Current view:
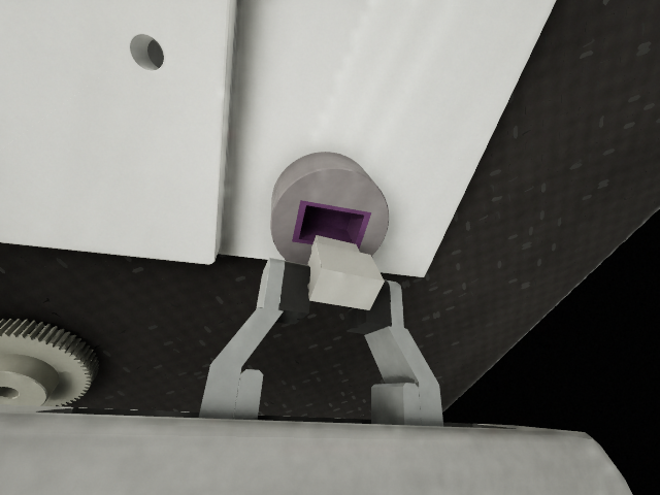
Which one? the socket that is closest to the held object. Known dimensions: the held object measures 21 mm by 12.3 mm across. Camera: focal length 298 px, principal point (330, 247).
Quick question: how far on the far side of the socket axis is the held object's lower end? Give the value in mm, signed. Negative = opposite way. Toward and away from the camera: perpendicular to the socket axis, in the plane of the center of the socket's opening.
5
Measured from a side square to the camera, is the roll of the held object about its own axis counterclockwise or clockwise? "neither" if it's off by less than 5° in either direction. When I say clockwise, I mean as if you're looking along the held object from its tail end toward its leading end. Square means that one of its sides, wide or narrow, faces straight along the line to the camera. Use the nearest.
clockwise
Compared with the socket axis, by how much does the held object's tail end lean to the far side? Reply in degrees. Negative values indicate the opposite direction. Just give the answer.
0
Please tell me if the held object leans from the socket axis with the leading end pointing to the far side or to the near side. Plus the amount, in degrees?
0°
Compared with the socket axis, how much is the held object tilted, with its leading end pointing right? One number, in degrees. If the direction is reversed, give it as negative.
-1
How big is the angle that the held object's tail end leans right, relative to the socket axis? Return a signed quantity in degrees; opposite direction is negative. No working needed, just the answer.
1
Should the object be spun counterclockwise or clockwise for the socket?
Counterclockwise
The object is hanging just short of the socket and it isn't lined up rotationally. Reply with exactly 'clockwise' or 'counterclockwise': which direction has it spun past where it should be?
clockwise
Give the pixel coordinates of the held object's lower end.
(333, 248)
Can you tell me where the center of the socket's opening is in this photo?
(331, 227)
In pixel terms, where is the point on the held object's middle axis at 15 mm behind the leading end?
(340, 271)
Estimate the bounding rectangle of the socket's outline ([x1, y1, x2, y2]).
[298, 205, 364, 247]
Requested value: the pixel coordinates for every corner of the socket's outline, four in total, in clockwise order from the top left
(306, 205), (364, 215), (354, 247), (298, 239)
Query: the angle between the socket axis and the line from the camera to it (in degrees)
29
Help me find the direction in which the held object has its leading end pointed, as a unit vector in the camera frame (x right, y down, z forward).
[-0.16, -0.50, 0.85]
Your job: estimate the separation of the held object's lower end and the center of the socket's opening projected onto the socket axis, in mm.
7
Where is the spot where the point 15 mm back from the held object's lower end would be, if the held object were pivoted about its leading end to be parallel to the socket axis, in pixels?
(340, 271)
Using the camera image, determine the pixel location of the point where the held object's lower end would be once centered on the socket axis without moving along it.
(334, 236)
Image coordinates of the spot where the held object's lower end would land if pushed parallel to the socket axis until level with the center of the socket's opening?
(330, 239)
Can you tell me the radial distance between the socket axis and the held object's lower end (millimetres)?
6
